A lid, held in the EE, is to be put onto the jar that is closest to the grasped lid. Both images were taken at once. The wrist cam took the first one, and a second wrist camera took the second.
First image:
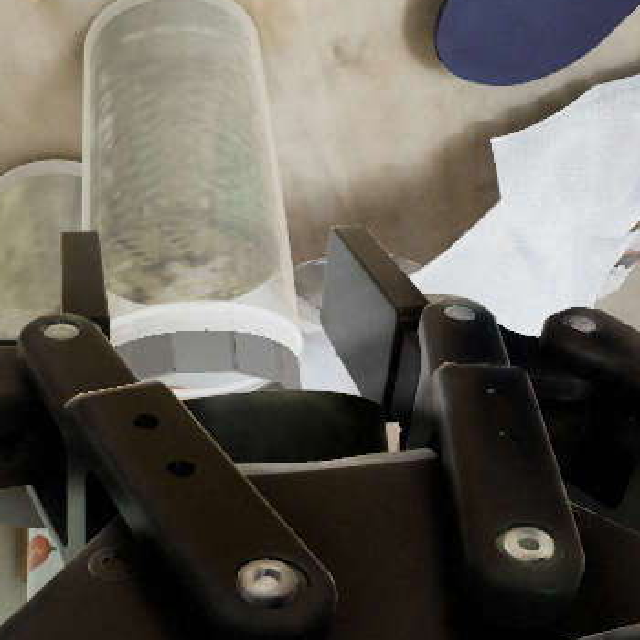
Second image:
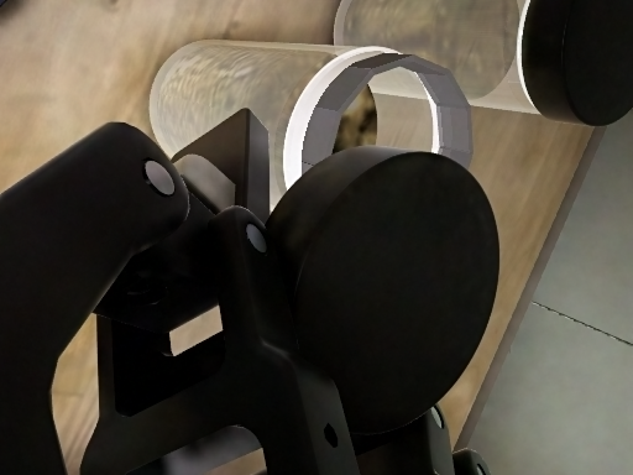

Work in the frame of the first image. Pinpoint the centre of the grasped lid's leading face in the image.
[236, 434]

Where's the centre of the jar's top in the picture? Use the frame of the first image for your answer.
[193, 412]

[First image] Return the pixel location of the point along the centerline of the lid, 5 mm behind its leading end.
[238, 462]

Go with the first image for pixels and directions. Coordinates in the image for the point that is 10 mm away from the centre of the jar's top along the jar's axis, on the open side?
[196, 458]

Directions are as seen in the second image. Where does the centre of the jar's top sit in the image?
[405, 160]

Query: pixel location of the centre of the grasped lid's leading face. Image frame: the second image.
[360, 279]

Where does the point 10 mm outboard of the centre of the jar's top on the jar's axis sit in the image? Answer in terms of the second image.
[437, 168]

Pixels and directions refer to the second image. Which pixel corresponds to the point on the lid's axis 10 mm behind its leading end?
[397, 293]

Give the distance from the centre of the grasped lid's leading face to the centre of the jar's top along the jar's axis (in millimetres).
15 mm

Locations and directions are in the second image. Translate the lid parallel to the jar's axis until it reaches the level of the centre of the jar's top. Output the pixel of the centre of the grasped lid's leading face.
[316, 254]

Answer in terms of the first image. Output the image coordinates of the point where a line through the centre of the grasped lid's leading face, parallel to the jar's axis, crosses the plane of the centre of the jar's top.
[229, 352]

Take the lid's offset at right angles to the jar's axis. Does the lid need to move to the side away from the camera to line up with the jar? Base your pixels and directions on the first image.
Yes

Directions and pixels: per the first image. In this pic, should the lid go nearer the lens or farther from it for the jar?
Farther

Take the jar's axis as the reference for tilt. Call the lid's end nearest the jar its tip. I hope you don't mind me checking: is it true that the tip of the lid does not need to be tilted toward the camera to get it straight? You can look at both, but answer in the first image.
Yes

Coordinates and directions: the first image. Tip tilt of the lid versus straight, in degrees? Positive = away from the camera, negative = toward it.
-5°

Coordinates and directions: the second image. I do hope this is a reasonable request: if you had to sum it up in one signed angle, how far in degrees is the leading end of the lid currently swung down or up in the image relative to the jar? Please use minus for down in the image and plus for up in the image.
-5°

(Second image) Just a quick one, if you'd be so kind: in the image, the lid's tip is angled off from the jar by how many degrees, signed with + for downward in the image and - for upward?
+5°

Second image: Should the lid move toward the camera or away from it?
away

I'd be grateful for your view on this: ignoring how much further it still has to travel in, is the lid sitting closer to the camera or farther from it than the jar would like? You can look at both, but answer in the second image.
closer
